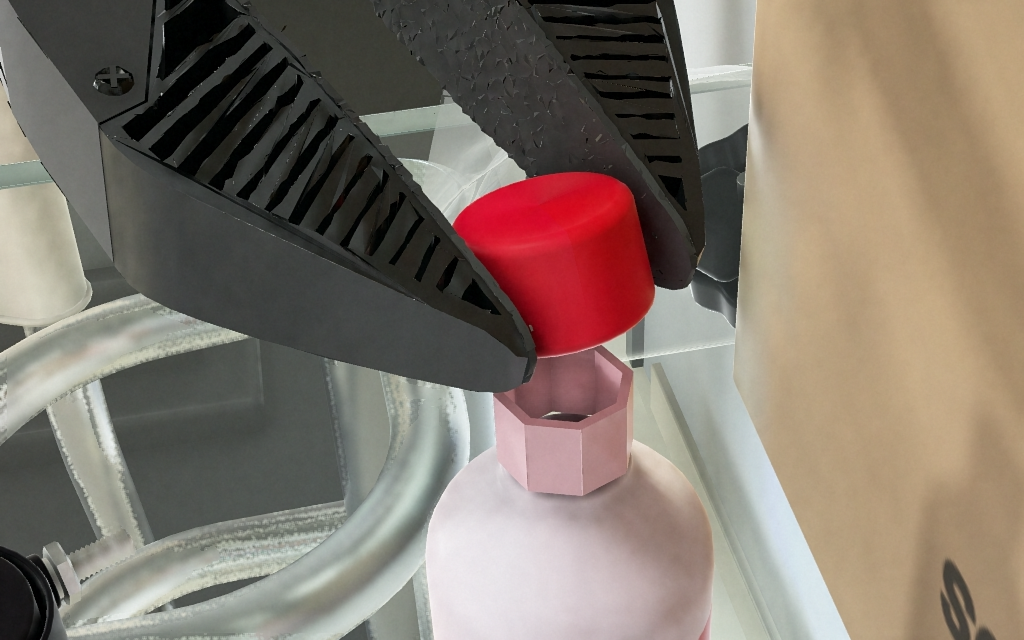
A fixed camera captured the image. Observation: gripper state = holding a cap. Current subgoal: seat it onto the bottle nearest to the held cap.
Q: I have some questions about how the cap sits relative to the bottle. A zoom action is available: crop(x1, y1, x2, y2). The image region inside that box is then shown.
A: crop(380, 130, 740, 490)
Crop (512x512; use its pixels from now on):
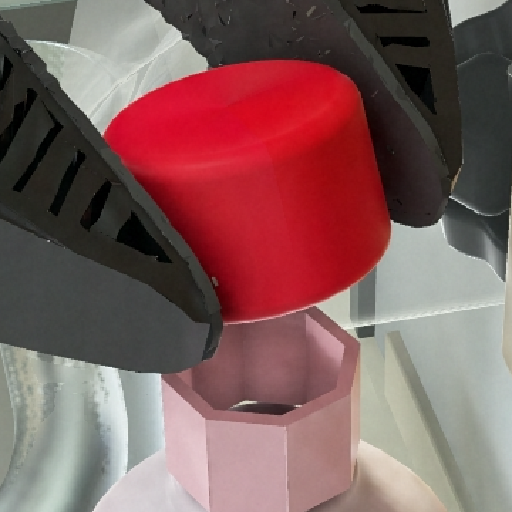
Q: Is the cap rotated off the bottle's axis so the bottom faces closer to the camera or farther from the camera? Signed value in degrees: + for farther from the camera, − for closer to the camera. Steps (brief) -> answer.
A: If it were straight, the cap would be seen about 52° from end-on
It's seen about 65° from end-on
Its top leans 65 - 52 = 13° farther from the camera, so its bottom points closer to the camera
So: -13
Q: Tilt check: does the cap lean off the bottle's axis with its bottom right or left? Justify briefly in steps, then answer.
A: Bottom at (262, 265)
10 mm back along its center line: (239, 164)
If it were straight, that would be at (258, 174)
The difference has a component of 19.4 px left
At about 11.49 px/mm, that's 19.4 / 11.49 = 1.7 mm
Its top leans asin(1.7 / 10) = 10° that way, so its bottom points right
So: right
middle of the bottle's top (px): (262, 359)
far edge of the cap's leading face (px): (264, 209)
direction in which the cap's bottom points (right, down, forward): [0.22, 0.88, 0.42]
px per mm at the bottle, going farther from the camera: 7.0
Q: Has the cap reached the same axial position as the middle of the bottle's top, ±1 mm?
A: no
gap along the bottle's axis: 11.2 mm
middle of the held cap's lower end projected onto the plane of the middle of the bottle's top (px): (265, 360)
